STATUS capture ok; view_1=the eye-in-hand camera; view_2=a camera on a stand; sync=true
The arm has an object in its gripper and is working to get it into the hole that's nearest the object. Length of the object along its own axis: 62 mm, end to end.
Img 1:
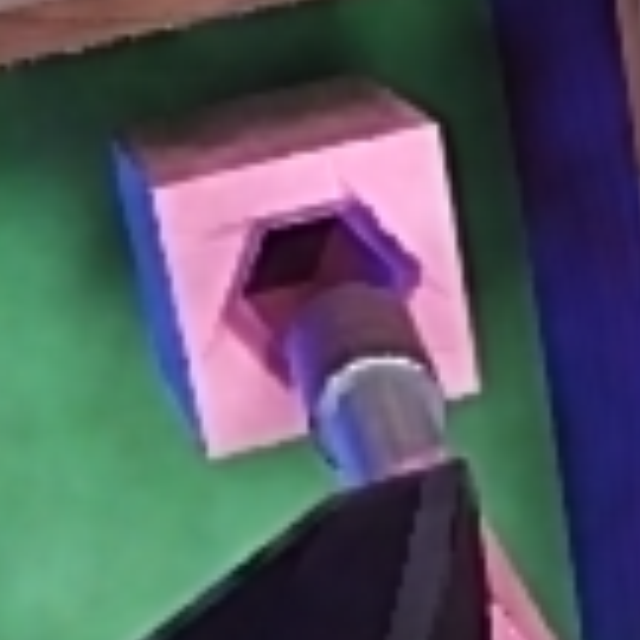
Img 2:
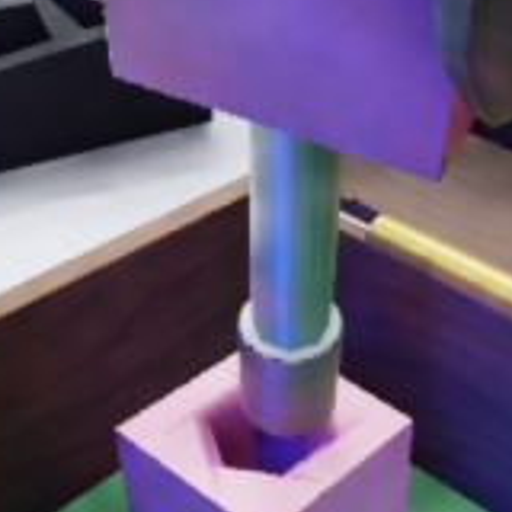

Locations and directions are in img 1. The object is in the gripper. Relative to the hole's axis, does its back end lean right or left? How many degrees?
5° left

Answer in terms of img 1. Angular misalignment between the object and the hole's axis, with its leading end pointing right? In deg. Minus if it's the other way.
5

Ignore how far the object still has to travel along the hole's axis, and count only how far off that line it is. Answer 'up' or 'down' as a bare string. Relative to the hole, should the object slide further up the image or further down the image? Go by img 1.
up

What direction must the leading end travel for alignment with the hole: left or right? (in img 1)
left

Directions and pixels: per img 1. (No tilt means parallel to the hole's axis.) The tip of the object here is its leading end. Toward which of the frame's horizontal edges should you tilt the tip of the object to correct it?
Toward the bottom edge
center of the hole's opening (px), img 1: (321, 293)
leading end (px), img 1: (351, 339)
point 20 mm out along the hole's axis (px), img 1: (380, 363)
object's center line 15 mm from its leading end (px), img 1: (382, 426)
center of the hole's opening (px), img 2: (266, 424)
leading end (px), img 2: (288, 398)
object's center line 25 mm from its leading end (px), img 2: (293, 249)
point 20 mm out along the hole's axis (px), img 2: (261, 293)
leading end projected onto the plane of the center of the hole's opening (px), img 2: (288, 431)
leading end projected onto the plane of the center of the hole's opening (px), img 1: (336, 321)

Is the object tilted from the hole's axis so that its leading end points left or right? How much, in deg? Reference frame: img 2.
2° left

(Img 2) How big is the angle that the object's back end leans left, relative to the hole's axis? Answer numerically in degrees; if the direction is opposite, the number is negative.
-2
